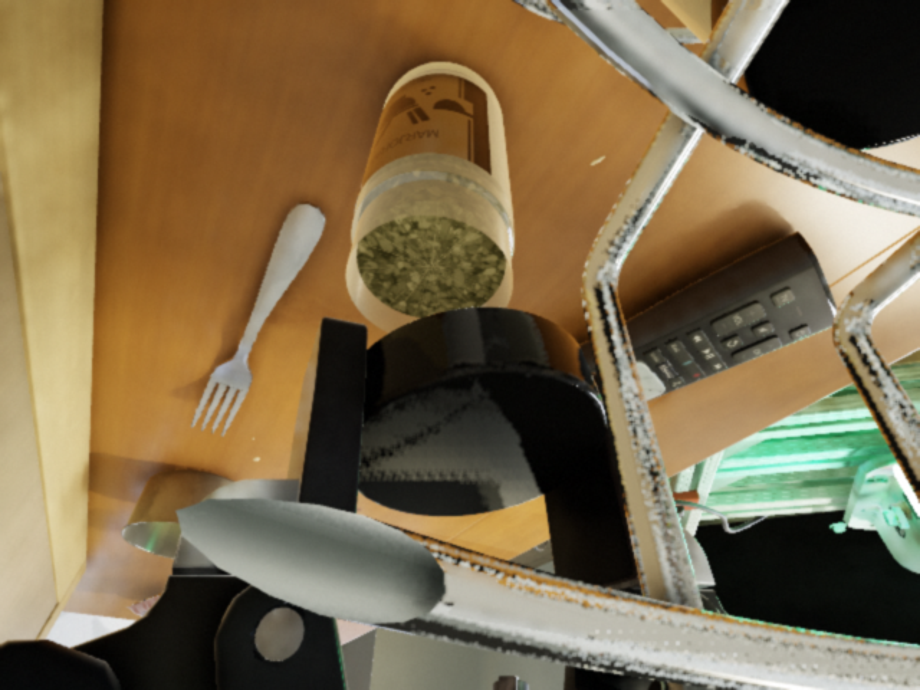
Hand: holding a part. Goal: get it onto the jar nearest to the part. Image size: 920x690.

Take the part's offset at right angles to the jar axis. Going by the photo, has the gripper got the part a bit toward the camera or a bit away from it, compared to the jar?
A bit toward the camera, 3.3 mm.
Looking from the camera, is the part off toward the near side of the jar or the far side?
Near side
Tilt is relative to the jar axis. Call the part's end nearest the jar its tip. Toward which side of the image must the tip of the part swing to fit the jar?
Right
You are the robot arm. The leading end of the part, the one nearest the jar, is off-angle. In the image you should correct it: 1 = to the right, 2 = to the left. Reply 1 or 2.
1
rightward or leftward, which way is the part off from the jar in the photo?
rightward
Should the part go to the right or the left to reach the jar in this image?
The left
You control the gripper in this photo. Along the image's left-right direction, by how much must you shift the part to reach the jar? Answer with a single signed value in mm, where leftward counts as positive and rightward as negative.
+8.7 mm
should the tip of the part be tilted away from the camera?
no
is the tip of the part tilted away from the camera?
yes
